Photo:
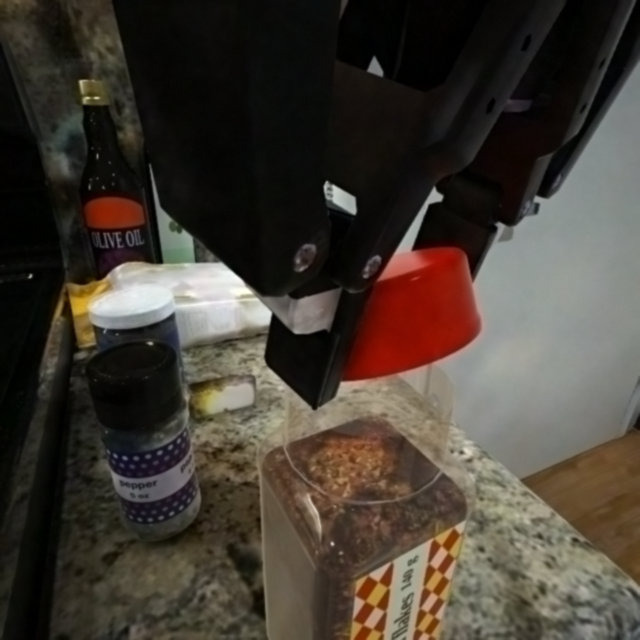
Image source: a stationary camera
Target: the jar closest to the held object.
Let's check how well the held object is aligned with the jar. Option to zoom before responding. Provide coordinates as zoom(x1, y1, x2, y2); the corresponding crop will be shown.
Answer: zoom(220, 250, 530, 560)
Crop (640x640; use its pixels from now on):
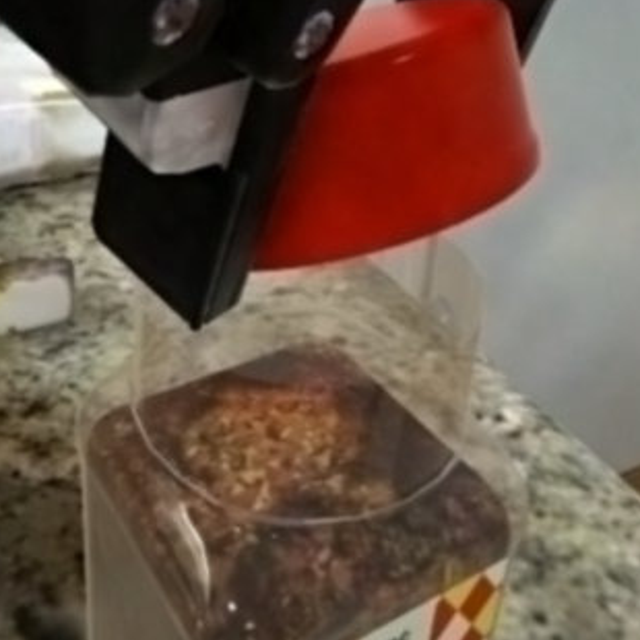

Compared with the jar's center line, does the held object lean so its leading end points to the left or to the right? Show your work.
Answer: Leading end at (334, 189)
10 mm back along its center line: (319, 123)
If it were straight, that would be at (340, 126)
The difference has a component of 21.1 px to the left
At about 7.14 px/mm, that's 21.1 / 7.14 = 3.0 mm
Its back end leans asin(3.0 / 10) = 17° that way, so its leading end points to the right
Answer: Right

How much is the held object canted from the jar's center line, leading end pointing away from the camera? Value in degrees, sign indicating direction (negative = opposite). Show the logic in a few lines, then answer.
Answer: If it were straight, the held object would be seen about 62° from end-on
It's seen about 73° from end-on
Its back end leans 73 - 62 = 11° further from the camera, so its leading end points nearer to the camera
Answer: -11

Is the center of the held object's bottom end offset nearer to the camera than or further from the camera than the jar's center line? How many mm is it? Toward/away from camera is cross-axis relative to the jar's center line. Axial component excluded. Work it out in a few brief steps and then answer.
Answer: Leading end at (334, 189), jar at (305, 270)
Gap along the axis ≈ 11.4 mm
Pushed straight on, it lands at (329, 256)
Its miss has a component of 16.1 px further from the camera
Scale that way ≈ 3.65 px/mm
Offset = 16.1 / 3.65 = 4.4 mm
Answer: 4.4 mm further

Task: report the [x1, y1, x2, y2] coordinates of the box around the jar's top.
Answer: [132, 188, 485, 387]

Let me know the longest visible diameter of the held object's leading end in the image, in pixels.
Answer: 404

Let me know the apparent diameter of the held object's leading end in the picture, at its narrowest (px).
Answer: 119

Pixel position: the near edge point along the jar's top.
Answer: (294, 386)

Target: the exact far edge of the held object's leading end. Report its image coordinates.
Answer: (345, 139)

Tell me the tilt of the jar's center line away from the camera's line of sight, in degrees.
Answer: 57

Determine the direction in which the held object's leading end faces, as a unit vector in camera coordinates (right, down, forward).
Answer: [0.26, 0.94, 0.21]

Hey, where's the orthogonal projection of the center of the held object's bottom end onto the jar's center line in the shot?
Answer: (310, 201)
